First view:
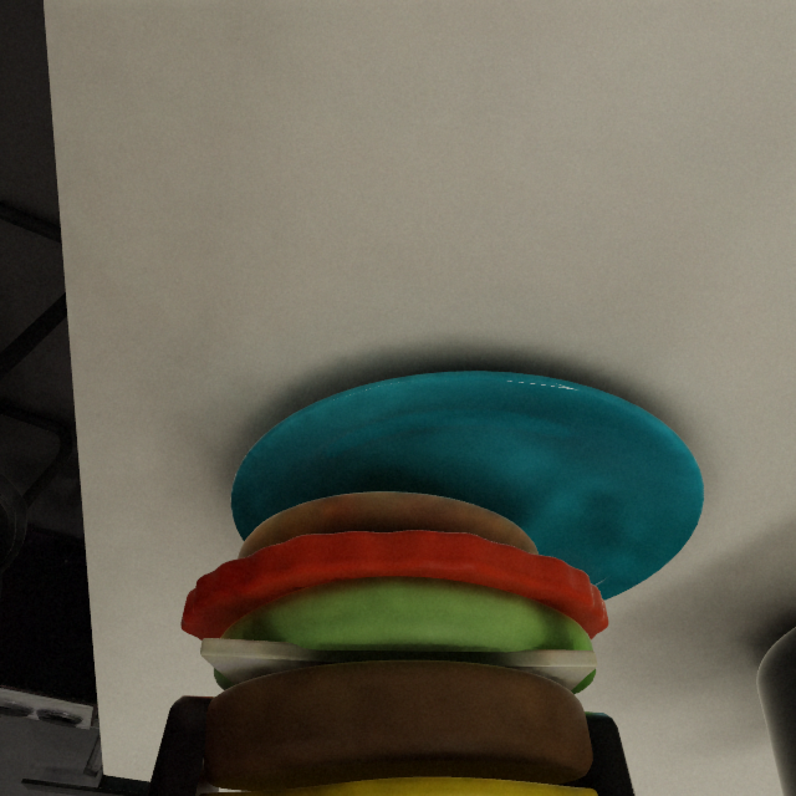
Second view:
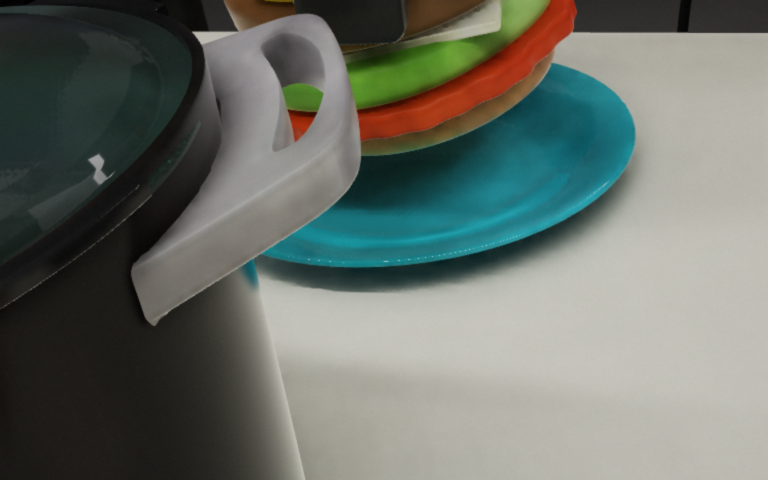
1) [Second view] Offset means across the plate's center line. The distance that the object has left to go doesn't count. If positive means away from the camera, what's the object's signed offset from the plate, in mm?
+15.6 mm

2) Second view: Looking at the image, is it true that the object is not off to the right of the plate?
No

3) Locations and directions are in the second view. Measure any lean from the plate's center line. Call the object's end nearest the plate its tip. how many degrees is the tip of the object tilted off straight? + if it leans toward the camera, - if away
-4°

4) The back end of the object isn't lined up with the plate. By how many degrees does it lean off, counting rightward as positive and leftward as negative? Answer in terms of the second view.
-7°

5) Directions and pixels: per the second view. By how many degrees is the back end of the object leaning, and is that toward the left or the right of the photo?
7°, toward the left.
